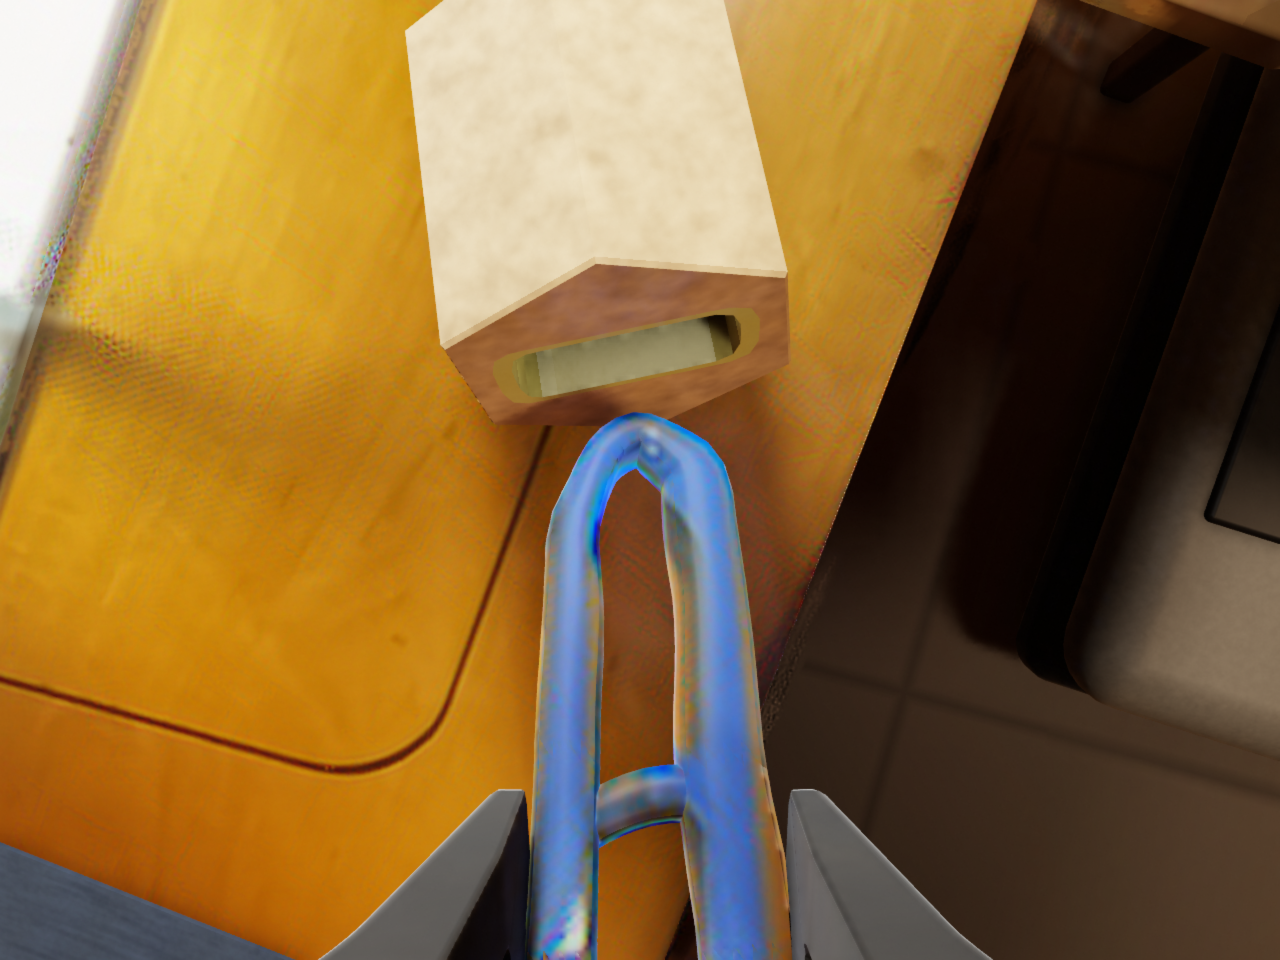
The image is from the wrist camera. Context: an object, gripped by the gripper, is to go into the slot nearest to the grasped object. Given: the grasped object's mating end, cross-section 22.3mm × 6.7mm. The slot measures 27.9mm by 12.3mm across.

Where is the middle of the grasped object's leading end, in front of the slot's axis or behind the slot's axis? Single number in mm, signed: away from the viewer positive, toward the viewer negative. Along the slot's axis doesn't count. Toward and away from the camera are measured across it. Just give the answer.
0.2
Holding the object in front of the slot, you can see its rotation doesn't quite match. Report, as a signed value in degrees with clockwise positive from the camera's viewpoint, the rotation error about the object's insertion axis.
+9 degrees
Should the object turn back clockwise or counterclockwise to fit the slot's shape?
counterclockwise
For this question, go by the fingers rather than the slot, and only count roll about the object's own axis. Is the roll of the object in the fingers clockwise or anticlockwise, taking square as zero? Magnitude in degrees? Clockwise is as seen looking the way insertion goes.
Clockwise, 1 degree
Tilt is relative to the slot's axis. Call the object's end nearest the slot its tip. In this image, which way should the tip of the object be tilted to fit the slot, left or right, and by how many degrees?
Left, 8 degrees
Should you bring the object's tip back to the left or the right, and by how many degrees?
The left, 8°
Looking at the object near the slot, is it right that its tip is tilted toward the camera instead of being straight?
No
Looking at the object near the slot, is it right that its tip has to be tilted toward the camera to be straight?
Yes
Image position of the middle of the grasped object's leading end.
[639, 422]
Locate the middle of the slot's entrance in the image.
[627, 357]
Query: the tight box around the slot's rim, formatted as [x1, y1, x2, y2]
[512, 315, 740, 396]
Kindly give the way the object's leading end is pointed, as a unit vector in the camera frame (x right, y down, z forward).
[-0.02, -0.88, 0.47]
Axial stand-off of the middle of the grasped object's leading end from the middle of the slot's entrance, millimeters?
8.5 mm
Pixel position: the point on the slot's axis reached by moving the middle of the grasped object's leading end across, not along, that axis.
[639, 421]
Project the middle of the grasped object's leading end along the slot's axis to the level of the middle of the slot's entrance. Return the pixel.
[628, 357]
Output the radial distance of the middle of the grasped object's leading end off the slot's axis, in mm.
0.2 mm
